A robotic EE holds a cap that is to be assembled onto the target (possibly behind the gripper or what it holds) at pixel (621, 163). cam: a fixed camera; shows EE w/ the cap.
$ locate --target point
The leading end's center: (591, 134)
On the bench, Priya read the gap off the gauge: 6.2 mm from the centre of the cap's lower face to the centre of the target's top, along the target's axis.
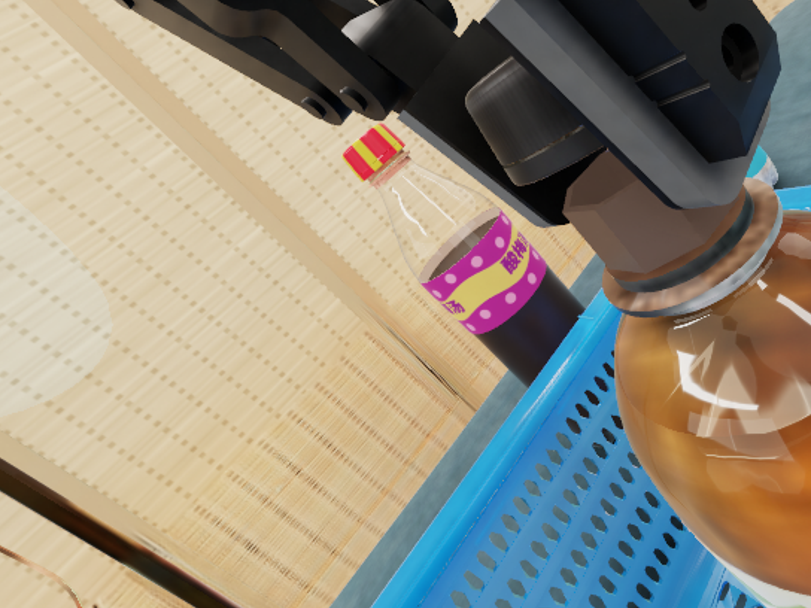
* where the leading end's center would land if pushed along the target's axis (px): (614, 163)
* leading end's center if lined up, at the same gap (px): (598, 133)
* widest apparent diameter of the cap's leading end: 193 px
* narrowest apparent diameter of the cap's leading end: 28 px
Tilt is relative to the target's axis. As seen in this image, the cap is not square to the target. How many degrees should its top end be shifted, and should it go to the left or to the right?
6 degrees, to the left
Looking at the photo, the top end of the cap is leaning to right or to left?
right
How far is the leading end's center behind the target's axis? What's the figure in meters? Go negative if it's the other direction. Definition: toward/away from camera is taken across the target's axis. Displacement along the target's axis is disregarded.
0.0023
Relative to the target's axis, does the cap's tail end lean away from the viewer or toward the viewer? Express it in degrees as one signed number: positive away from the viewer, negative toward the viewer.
4
